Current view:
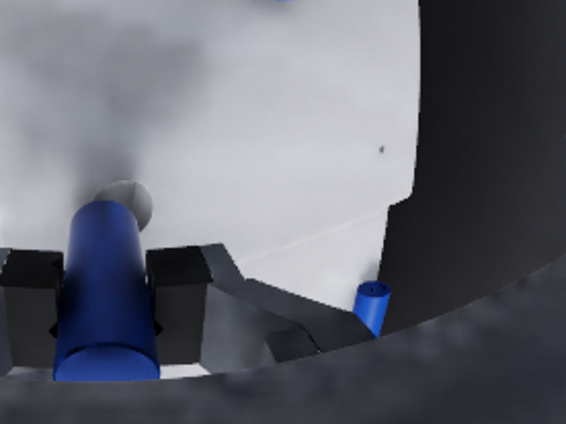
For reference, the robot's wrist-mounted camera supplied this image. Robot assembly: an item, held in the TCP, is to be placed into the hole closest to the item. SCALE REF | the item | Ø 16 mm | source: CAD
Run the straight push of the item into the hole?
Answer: No. Tilt the item's back end 15.9° right and 5.5° up in the image, pivoting on its leading end. Move the item 6.8 mm right and 1.2 mm up in the image. Then slide it straight in.
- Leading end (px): (103, 228)
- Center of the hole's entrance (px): (122, 211)
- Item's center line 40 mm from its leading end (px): (106, 341)
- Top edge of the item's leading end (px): (104, 199)
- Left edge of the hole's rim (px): (89, 215)
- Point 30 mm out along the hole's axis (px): (171, 262)
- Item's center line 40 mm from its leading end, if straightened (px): (173, 316)
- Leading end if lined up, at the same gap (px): (130, 220)
